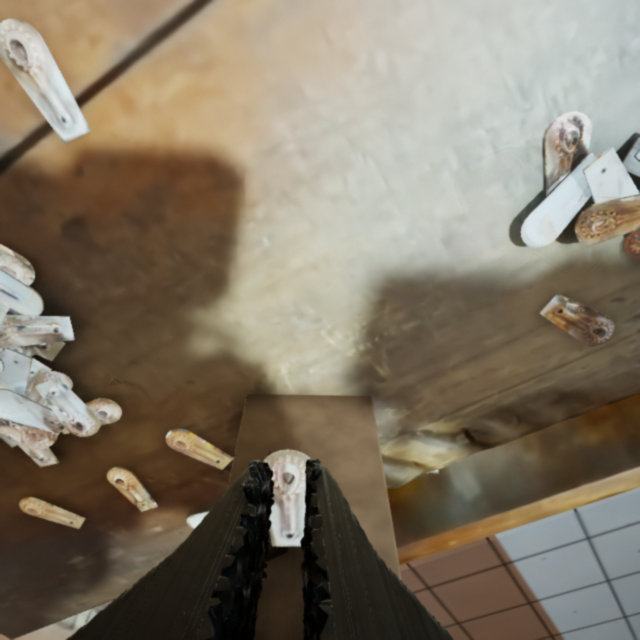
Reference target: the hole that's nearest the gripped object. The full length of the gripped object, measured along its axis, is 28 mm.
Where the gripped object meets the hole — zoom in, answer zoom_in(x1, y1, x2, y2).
zoom_in(170, 370, 430, 630)
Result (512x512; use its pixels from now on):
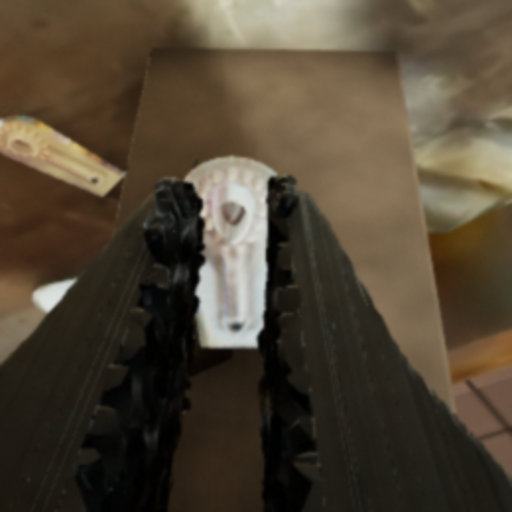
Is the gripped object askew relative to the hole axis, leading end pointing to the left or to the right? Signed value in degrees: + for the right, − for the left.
0
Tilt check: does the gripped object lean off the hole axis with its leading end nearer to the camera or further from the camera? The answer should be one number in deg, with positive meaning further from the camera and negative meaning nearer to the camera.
-6
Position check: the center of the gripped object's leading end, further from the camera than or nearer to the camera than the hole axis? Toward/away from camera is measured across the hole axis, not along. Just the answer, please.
Nearer
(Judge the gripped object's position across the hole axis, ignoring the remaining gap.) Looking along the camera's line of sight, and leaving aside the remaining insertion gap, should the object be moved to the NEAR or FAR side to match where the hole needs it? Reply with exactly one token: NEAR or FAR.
FAR
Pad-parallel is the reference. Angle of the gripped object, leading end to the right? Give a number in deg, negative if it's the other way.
+2
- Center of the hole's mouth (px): [175, 362]
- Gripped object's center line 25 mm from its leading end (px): [232, 182]
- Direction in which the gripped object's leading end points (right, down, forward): [-0.01, 0.91, 0.42]
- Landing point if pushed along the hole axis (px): [237, 394]
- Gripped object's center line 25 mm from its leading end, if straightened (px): [234, 200]
